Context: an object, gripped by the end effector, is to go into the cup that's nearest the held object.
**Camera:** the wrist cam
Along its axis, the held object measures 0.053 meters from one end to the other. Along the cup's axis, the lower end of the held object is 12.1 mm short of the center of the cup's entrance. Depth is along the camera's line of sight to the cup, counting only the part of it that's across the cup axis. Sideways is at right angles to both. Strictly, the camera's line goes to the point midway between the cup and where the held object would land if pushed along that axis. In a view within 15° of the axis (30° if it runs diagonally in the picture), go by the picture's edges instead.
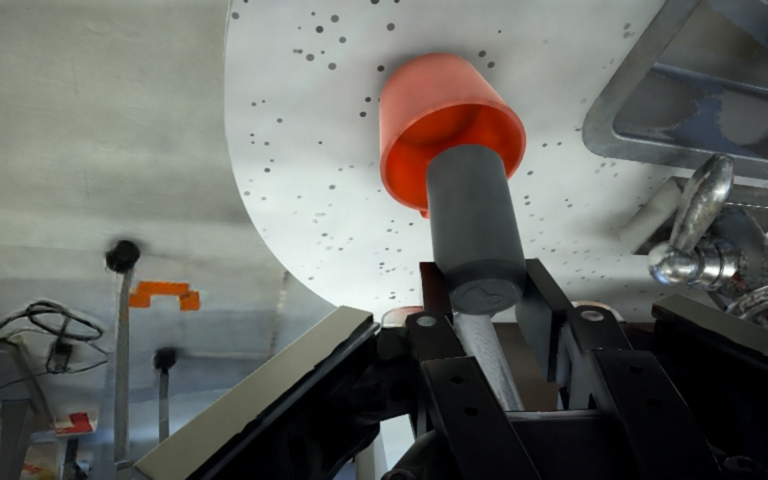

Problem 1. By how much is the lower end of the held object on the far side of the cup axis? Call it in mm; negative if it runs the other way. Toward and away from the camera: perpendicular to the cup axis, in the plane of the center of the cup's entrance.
-7.4
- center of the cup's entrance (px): (453, 162)
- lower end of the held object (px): (463, 169)
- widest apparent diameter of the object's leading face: 77 px
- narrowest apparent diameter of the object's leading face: 52 px
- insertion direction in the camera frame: [-0.17, -0.77, 0.61]
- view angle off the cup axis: 46°
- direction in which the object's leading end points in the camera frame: [-0.02, -0.80, 0.59]
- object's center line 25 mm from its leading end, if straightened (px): (484, 221)
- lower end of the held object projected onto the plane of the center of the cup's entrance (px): (455, 146)
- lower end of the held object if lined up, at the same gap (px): (462, 184)
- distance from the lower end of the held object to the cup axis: 7.8 mm
